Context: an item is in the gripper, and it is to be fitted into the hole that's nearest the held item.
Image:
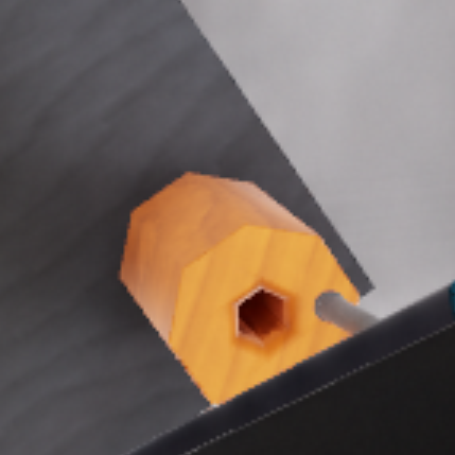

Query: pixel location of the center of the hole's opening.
(265, 319)

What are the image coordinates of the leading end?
(324, 303)

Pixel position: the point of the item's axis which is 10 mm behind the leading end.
(353, 319)

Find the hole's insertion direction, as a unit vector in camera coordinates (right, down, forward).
[-0.27, -0.10, 0.96]

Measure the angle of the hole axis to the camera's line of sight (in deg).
16°

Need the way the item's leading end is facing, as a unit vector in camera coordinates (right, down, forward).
[-0.36, -0.08, 0.93]

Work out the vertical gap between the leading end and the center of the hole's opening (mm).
23.7 mm

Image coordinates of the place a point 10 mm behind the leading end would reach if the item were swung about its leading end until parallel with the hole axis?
(344, 321)

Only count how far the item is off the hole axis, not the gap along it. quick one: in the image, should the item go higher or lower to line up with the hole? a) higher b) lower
b

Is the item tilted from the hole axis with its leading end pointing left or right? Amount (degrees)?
Left, 5°

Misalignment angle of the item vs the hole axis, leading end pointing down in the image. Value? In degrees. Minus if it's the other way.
1

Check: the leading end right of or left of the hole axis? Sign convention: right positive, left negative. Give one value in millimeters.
2.2

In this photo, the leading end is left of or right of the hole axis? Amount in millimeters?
Right, 2.2 mm
